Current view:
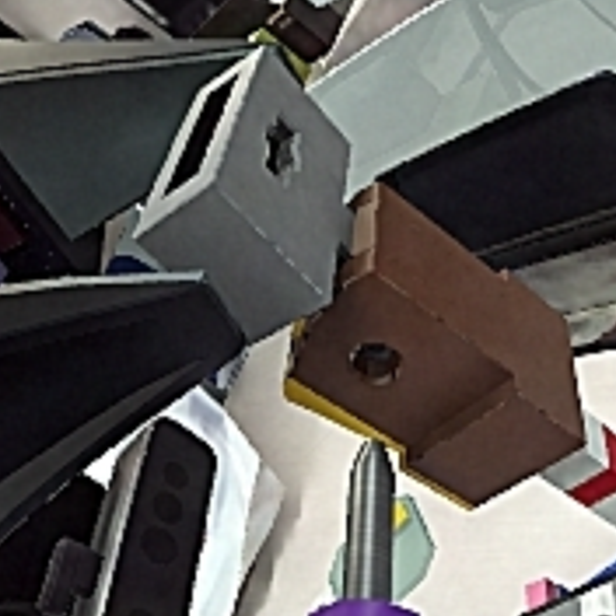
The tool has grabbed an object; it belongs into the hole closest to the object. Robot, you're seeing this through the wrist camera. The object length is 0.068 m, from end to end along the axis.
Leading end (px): x=373, y=443
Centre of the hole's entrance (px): x=375, y=363
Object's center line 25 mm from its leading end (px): x=367, y=589
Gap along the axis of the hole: 11 mm
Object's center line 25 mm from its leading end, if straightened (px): x=367, y=584
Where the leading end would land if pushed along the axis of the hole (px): x=376, y=392
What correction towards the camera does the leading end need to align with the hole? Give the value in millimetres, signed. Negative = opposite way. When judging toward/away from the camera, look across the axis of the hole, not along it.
7
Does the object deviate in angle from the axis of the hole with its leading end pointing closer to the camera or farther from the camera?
Closer
